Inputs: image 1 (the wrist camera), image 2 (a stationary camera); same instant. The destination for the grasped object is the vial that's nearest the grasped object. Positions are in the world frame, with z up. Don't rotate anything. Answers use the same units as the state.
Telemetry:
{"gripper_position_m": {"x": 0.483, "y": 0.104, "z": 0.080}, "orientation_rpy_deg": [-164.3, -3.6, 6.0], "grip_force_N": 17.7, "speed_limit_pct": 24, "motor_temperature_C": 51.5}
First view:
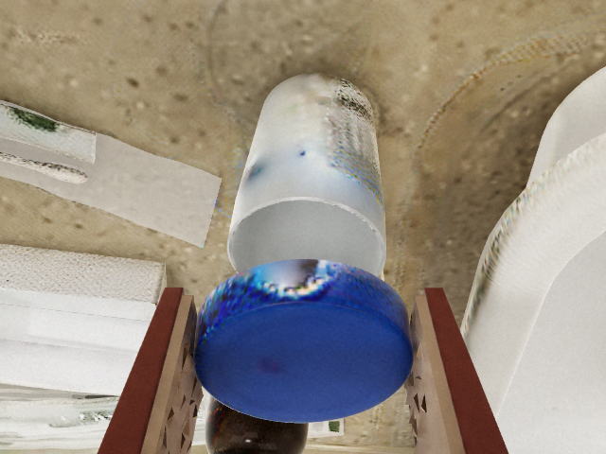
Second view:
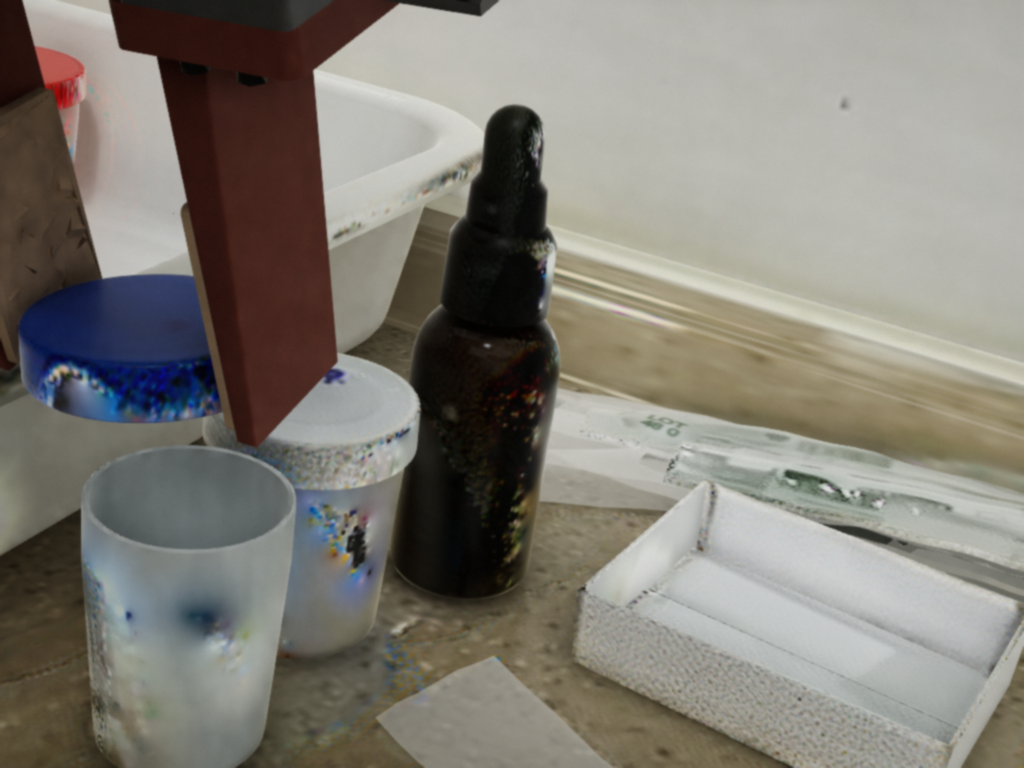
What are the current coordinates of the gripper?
{"x": 0.483, "y": 0.104, "z": 0.080}
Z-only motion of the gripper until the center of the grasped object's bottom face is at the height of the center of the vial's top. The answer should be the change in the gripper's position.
{"x": 0.000, "y": 0.000, "z": -0.027}
